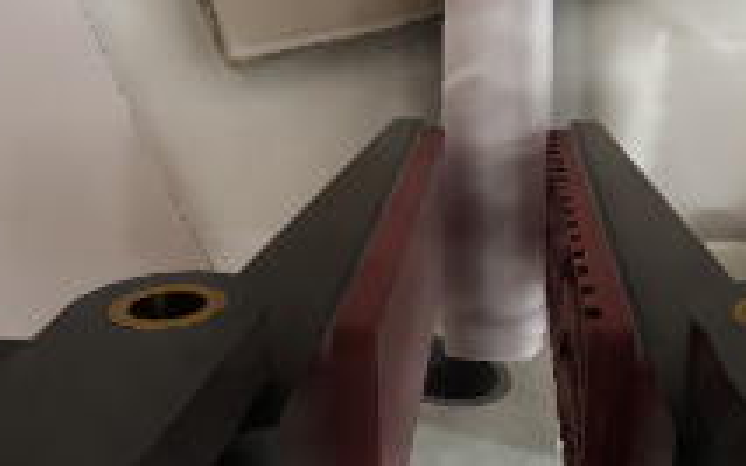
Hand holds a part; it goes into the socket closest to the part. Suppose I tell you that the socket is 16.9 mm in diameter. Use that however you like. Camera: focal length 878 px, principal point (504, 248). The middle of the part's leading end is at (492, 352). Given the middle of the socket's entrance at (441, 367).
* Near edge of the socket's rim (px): (433, 396)
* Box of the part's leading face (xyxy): [443, 345, 541, 361]
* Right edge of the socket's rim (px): (499, 381)
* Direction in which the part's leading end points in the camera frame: [-0.02, 1.00, 0.04]
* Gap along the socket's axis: 3.9 mm
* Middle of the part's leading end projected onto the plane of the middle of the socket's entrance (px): (487, 376)
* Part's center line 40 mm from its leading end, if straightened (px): (559, 77)

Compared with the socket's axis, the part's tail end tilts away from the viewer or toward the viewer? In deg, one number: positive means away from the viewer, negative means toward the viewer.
17

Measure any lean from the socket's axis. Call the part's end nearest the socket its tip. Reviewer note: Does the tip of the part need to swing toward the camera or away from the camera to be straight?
The tip needs to swing 17° away from the camera.

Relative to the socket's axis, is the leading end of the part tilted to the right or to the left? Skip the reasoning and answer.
Right
